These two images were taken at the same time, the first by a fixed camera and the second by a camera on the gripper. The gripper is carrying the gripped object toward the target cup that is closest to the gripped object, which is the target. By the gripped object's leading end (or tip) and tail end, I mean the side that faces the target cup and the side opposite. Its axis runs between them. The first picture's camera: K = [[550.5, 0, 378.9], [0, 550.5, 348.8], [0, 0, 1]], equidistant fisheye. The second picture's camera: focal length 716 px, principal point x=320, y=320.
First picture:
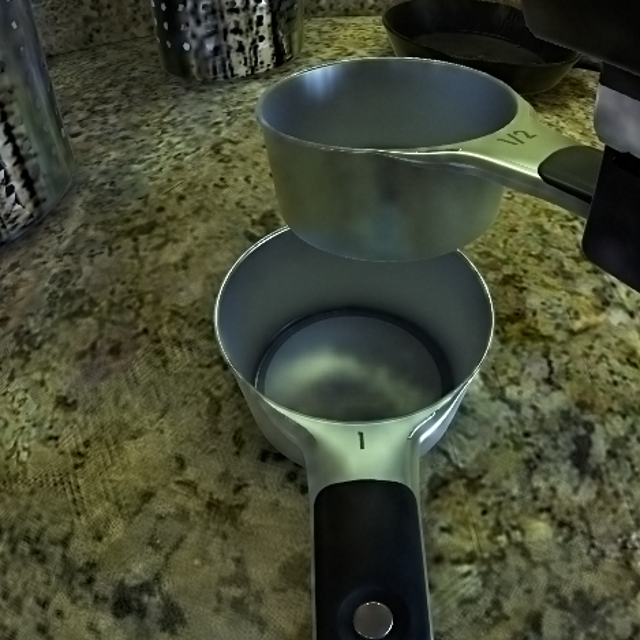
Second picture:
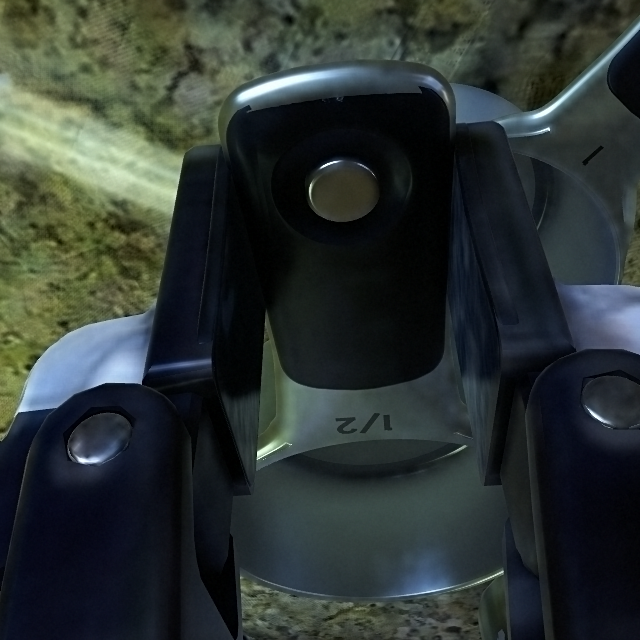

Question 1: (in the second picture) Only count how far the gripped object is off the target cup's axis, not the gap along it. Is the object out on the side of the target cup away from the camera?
Yes

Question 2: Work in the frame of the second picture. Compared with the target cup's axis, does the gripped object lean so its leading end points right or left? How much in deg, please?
right, 1°

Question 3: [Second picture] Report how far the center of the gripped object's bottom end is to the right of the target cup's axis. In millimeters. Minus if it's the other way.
-22.6

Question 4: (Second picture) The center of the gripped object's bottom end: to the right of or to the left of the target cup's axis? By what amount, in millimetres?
left, 22.6 mm

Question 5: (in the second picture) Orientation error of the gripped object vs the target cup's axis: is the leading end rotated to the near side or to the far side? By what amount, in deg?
near side, 6°
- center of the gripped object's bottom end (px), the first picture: x=389, y=198
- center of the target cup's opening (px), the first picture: x=354, y=300
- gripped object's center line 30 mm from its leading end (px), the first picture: x=389, y=107
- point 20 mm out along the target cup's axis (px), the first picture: x=356, y=252
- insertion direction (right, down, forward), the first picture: [-0.05, 0.61, 0.79]
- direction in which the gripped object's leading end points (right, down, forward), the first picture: [0.02, 0.68, 0.73]
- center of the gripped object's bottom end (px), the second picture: x=370, y=400
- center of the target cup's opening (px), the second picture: x=447, y=299
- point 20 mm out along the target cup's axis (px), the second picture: x=460, y=354
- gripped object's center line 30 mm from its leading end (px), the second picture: x=379, y=515
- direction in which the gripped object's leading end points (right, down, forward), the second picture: [-0.02, -0.73, 0.68]
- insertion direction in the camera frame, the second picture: [-0.02, -0.65, 0.76]
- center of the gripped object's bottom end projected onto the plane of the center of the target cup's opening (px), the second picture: x=363, y=335
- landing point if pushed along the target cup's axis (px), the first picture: x=385, y=253

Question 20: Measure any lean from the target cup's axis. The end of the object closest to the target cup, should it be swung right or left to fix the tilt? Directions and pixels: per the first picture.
It should be swung left.

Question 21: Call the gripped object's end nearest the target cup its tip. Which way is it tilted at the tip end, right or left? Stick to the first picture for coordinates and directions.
right

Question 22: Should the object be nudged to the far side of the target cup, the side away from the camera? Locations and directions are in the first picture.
No

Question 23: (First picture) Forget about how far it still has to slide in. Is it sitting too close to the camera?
No
